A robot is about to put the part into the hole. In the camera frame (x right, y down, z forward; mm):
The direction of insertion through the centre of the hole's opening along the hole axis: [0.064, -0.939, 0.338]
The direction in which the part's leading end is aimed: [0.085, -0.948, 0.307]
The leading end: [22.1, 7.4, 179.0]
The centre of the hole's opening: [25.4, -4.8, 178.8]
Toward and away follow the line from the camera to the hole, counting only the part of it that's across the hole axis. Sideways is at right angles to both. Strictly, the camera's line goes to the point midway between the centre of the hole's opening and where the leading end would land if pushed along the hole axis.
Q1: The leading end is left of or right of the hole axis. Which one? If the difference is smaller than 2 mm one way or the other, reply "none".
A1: left
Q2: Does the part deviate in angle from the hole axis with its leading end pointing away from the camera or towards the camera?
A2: towards
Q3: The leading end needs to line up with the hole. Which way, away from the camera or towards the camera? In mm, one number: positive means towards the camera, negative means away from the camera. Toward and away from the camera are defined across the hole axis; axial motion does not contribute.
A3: +4.0
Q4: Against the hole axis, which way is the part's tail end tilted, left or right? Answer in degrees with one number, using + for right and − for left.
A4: -1.4
